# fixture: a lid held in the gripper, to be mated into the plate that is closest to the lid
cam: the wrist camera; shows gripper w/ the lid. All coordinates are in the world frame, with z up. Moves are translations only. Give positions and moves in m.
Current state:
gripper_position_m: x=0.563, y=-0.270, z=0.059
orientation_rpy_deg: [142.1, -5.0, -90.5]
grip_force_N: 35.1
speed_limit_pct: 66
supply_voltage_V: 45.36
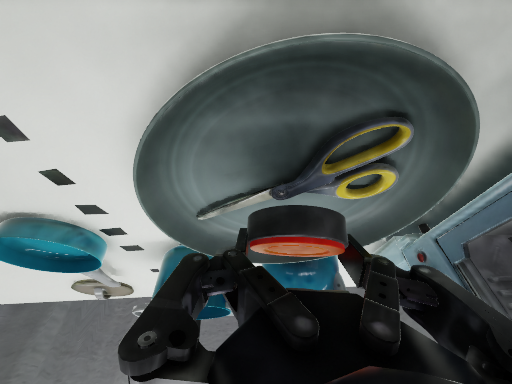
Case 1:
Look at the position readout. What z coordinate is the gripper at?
0.059
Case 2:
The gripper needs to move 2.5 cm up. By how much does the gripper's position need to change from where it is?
x=0.000, y=0.000, z=0.025
